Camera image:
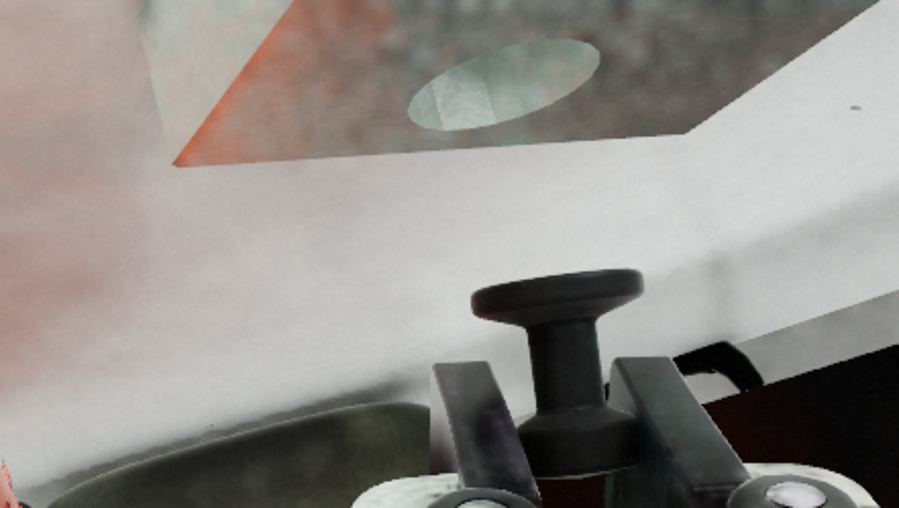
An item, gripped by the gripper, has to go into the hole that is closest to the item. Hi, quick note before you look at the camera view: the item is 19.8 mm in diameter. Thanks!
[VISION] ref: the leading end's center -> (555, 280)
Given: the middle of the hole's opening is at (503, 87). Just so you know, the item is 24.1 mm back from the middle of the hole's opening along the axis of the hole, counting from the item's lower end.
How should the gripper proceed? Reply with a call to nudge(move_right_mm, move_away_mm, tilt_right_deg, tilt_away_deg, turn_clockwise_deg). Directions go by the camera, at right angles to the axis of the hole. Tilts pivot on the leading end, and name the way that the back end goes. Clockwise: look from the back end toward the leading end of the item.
nudge(0.4, -0.3, 9, -9, 0)

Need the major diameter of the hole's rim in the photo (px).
199 px

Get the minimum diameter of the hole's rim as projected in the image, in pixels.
70 px

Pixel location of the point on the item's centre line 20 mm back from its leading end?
(577, 452)

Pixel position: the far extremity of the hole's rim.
(512, 119)

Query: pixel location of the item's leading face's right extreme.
(642, 268)

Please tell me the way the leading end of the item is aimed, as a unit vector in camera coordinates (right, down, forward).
[-0.12, -0.99, 0.02]

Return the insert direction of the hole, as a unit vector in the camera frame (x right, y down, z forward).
[-0.24, -0.95, 0.20]

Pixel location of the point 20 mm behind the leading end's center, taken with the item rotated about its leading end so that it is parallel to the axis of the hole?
(603, 446)

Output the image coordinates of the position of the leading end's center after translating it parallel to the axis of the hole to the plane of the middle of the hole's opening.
(500, 89)
